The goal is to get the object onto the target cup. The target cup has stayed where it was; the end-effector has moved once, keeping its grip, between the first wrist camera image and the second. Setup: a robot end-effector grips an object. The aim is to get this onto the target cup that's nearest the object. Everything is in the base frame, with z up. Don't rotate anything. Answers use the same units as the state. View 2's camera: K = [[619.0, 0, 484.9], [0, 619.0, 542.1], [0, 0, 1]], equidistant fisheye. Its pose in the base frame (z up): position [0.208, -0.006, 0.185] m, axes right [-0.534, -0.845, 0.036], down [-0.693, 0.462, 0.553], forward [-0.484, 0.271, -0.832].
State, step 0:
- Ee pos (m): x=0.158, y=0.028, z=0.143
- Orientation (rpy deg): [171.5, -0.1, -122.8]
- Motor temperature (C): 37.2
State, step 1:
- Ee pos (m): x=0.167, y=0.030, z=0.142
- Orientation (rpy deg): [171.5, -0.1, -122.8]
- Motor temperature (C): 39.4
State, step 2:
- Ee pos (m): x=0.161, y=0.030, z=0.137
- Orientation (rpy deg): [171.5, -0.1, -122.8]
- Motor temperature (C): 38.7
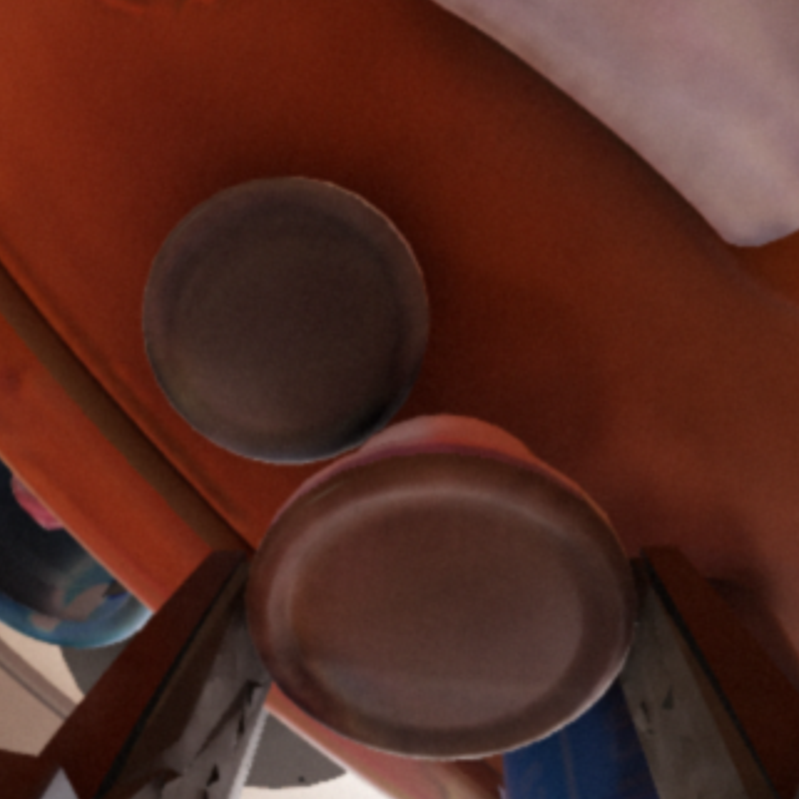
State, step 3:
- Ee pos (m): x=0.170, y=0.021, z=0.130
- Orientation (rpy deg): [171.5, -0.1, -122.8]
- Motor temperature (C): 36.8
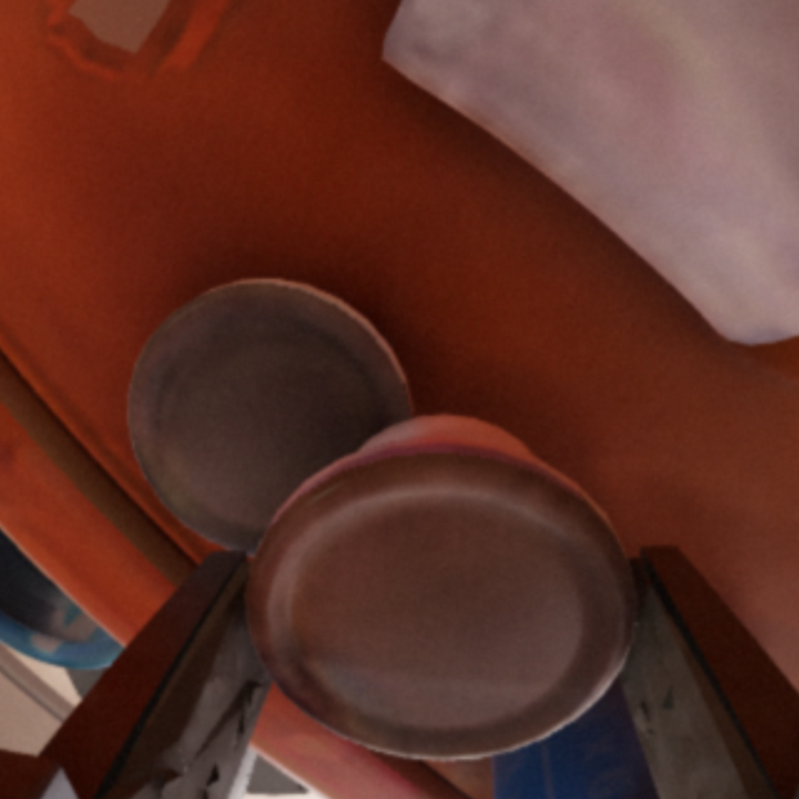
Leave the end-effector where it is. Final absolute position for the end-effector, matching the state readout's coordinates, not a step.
x=0.170, y=0.021, z=0.130
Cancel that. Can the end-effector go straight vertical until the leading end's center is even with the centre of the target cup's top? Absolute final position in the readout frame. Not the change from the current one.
x=0.170, y=0.021, z=0.129
